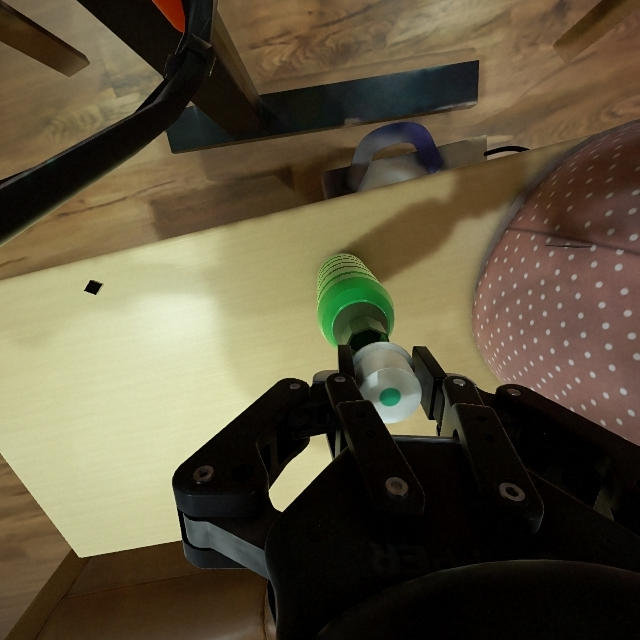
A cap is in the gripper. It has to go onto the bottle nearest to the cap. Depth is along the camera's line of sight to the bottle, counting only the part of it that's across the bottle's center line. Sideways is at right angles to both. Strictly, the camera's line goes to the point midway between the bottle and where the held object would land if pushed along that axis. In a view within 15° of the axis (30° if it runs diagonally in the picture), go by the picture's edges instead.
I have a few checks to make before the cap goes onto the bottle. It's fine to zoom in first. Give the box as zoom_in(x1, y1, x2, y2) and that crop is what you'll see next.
zoom_in(320, 310, 440, 430)
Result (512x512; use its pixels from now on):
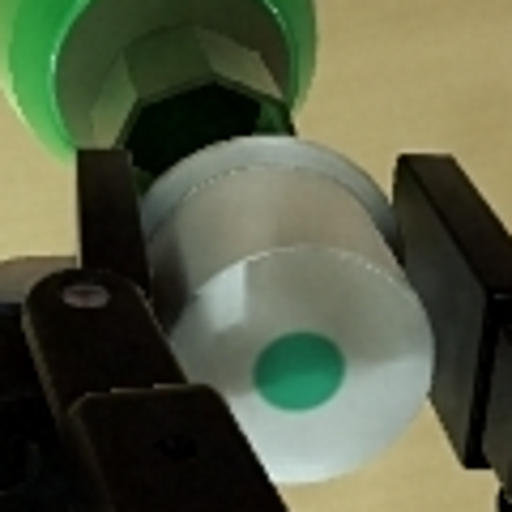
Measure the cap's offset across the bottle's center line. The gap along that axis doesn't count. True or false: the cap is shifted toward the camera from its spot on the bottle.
False
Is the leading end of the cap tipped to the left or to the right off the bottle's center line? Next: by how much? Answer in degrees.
0°
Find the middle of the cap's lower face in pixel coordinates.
(257, 265)
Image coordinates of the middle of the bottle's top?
(204, 169)
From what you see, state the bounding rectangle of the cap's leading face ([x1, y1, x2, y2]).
[115, 133, 400, 387]
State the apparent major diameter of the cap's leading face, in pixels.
288 px
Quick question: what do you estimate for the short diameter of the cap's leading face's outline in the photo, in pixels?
251 px
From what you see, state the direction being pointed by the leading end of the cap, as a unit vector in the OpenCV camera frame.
[-0.01, -0.33, 0.94]
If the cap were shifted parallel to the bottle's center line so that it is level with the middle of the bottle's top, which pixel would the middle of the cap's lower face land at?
(226, 186)
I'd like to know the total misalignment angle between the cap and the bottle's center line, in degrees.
1°
